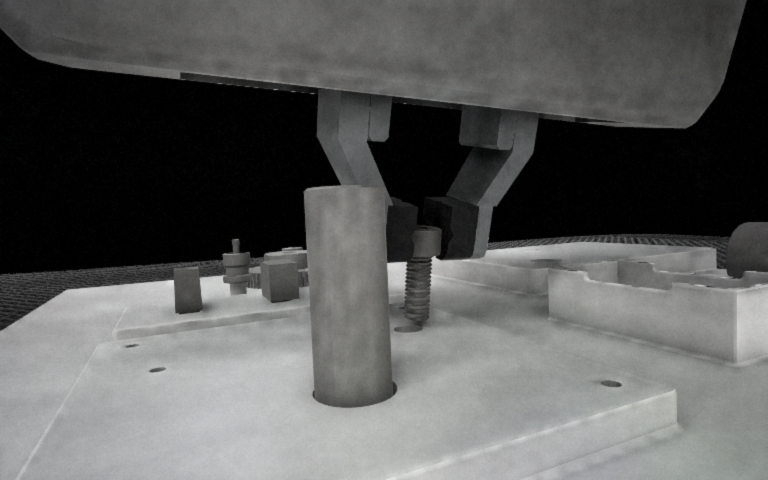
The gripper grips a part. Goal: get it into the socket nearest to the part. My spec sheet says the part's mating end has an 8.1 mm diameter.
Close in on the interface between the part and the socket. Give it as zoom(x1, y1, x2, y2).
zoom(350, 220, 510, 380)
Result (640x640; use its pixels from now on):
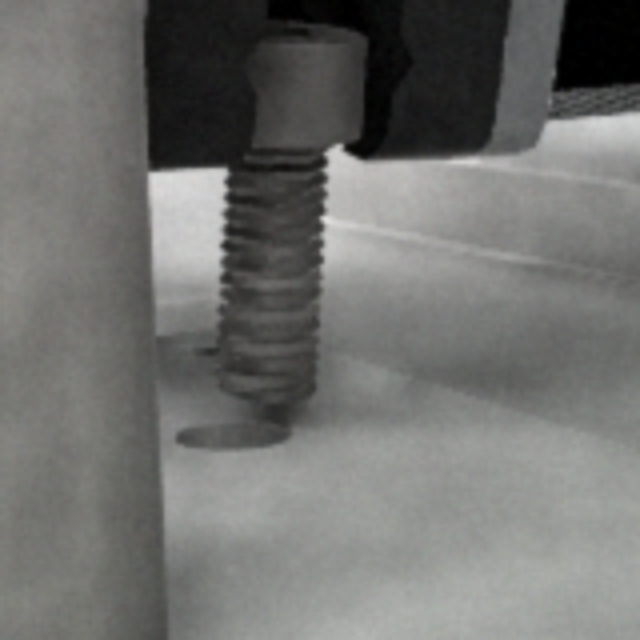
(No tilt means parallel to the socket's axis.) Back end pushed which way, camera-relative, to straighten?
Away from the camera.
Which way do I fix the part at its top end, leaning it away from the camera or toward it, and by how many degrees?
Away from the camera, 5°
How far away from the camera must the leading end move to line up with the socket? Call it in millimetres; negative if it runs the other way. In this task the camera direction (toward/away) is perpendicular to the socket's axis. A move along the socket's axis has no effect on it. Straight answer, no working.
-3.3
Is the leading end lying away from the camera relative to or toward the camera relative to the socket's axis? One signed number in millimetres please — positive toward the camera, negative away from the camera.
-3.3
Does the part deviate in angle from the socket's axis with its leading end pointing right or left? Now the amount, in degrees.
left, 5°
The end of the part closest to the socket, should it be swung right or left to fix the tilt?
It should be swung right.
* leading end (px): [265, 386]
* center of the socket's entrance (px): [232, 434]
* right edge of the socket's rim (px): [290, 432]
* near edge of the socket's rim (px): [232, 449]
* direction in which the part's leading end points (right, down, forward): [-0.04, 0.99, 0.15]
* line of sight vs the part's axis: 72°
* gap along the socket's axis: 2.9 mm
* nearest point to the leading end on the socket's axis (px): [230, 397]
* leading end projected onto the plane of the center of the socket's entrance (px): [266, 422]
